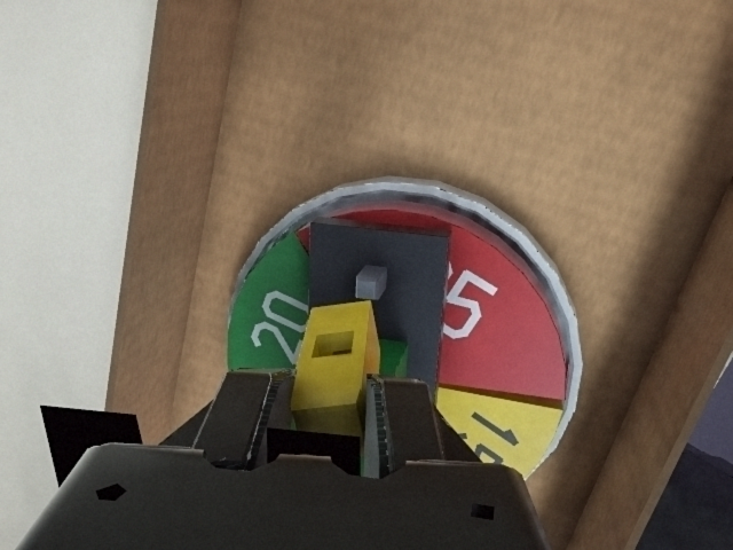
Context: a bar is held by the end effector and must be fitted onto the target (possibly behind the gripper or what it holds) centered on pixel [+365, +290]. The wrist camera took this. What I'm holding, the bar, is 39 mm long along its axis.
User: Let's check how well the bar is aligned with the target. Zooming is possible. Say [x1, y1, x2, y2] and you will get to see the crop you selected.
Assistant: [250, 250, 410, 410]
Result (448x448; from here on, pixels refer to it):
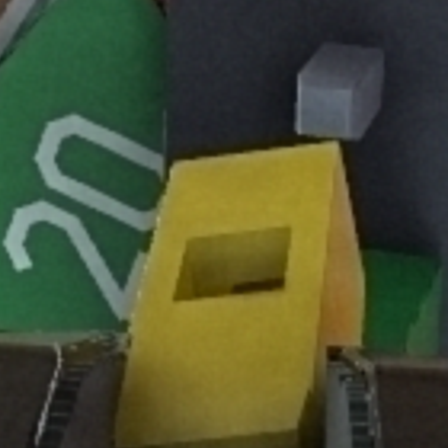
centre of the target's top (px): [324, 112]
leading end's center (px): [270, 223]
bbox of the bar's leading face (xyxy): [172, 139, 365, 304]
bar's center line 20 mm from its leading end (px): [249, 355]
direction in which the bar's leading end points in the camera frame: [0.05, -0.42, 0.91]
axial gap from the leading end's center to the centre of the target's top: 27 mm
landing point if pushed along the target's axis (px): [340, 122]

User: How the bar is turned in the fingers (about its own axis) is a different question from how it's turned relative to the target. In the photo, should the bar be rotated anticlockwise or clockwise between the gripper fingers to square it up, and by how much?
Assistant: It should be rotated 13° clockwise between the fingers.

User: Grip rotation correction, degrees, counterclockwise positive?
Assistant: -13°

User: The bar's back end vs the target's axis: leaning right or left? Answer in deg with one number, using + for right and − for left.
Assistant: +10

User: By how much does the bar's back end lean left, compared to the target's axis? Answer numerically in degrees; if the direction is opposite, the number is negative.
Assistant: -10

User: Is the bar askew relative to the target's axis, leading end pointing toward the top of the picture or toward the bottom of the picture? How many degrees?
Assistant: up, 7°

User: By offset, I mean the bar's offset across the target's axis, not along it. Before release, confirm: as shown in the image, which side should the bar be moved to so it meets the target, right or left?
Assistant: Left

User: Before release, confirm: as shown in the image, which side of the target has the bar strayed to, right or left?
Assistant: Right

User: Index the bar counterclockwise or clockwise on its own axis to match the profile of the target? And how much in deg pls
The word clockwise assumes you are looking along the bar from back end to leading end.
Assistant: clockwise, 11°

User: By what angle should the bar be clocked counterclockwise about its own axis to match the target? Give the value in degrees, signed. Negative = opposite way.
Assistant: -11

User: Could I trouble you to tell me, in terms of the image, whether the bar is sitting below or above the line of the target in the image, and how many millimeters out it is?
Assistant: Below, 1 mm

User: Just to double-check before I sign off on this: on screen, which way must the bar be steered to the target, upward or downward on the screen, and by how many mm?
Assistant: Upward, 1 mm
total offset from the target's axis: 2 mm
